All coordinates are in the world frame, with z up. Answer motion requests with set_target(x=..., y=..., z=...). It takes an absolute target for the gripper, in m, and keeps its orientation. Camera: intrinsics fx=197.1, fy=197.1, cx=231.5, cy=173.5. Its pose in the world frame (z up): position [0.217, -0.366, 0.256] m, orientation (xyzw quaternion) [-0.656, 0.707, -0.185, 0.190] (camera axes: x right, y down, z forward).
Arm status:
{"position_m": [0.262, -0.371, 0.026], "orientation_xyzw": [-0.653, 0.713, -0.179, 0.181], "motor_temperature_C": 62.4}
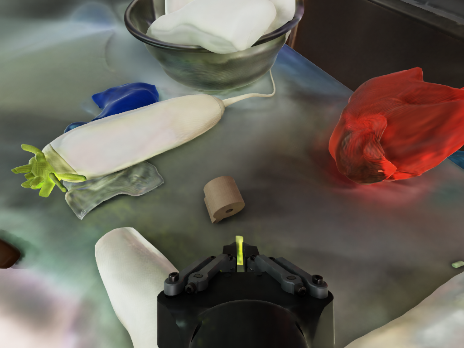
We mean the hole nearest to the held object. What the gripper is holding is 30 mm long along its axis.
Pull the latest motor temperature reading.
62.4 C
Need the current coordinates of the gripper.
[0.262, -0.371, 0.026]
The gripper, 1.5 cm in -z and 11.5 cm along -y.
set_target(x=0.262, y=-0.486, z=0.011)
